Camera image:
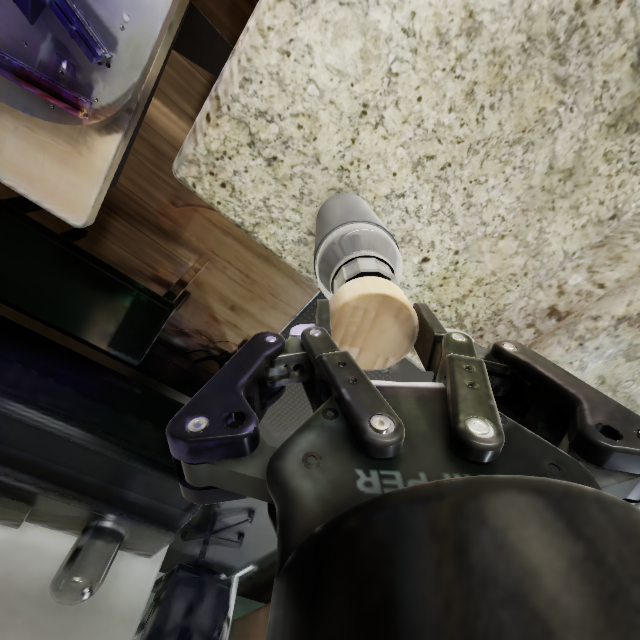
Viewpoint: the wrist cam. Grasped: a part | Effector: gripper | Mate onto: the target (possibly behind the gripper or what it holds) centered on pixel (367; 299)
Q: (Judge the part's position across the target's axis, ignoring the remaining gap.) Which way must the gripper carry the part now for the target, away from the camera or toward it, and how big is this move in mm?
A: Toward the camera, 1.9 mm.
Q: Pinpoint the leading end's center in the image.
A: (366, 315)
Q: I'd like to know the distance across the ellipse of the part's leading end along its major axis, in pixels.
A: 83
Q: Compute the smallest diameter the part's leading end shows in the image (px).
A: 73
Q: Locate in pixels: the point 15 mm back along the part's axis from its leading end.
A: (370, 327)
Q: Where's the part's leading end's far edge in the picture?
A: (376, 348)
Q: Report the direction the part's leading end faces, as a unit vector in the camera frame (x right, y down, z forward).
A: [0.01, -0.45, 0.89]
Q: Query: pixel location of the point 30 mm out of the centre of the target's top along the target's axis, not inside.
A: (375, 324)
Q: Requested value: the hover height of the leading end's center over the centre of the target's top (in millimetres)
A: 15.1
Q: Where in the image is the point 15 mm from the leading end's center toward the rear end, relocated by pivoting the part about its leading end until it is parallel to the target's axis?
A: (370, 328)
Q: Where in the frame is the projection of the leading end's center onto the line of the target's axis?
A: (371, 311)
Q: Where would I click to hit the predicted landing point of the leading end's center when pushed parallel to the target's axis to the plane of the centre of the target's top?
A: (363, 303)
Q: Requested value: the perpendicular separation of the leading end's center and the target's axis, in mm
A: 3.7
